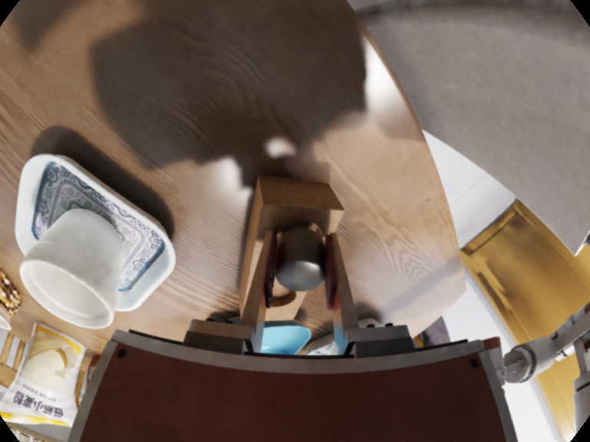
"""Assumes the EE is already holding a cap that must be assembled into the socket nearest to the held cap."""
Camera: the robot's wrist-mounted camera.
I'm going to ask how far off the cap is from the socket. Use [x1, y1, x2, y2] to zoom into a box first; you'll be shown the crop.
[250, 190, 350, 290]
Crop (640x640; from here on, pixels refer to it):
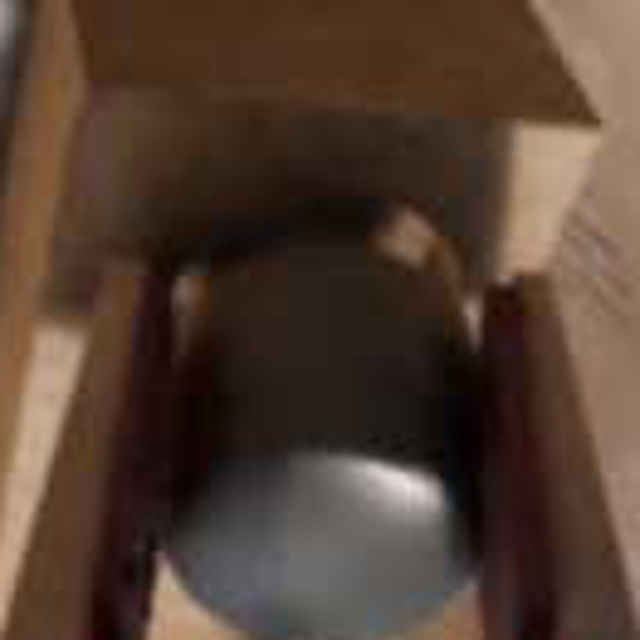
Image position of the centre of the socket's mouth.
(313, 314)
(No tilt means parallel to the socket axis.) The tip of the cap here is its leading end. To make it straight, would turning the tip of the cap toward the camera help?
Yes
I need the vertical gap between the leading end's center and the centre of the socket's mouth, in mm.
7 mm
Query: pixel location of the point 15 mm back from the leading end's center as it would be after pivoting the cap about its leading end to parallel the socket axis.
(359, 468)
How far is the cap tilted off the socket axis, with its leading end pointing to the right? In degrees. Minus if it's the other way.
12
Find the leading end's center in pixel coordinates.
(326, 360)
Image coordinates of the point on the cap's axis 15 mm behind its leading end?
(324, 466)
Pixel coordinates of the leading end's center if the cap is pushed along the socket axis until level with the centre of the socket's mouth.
(312, 313)
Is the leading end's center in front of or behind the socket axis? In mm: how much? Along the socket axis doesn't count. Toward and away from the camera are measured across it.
0 mm
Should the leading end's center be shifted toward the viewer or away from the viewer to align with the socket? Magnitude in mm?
0 mm
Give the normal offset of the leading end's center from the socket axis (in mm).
0 mm
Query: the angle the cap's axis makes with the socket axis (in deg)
13 degrees
